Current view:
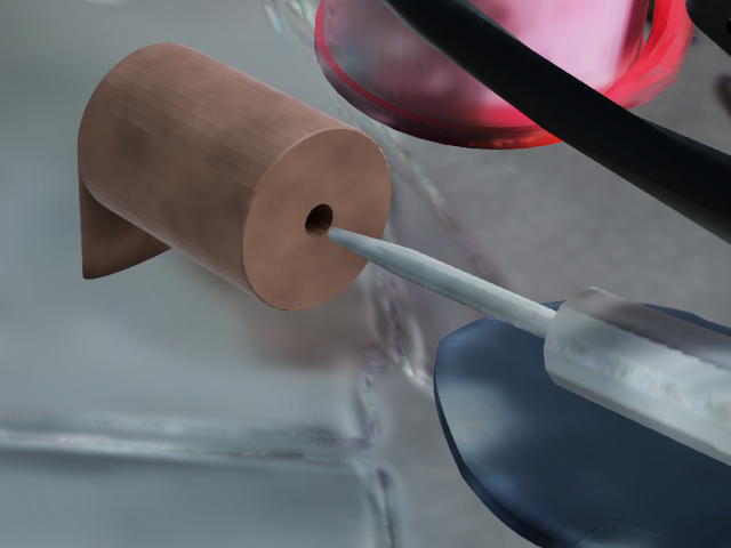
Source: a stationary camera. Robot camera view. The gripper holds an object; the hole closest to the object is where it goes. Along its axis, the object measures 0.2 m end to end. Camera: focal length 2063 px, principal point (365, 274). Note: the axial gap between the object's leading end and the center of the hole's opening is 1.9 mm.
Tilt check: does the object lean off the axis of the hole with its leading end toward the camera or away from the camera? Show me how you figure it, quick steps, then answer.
If it were straight, the object would be seen about 48° from end-on
It's seen about 43° from end-on
Its tail end leans 48 - 43 = 5° toward the camera, so its leading end points away from the camera
=> away
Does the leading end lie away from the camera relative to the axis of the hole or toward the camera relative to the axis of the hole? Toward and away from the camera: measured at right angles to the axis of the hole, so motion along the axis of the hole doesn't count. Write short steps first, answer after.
Leading end at (333, 233), hole at (319, 220)
Gap along the axis ≈ 1.9 mm
Pushed straight in, it lands at (327, 230)
Its miss has a component of 12.1 px away from the camera
Scale that way ≈ 3.27 px/mm
Offset = 12.1 / 3.27 = 3.7 mm
=> away
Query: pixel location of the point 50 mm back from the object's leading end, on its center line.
(498, 302)
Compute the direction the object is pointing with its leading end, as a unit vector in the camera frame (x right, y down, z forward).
[-0.64, -0.28, 0.72]
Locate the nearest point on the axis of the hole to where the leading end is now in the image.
(324, 224)
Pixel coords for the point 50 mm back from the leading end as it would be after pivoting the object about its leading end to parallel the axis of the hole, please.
(502, 326)
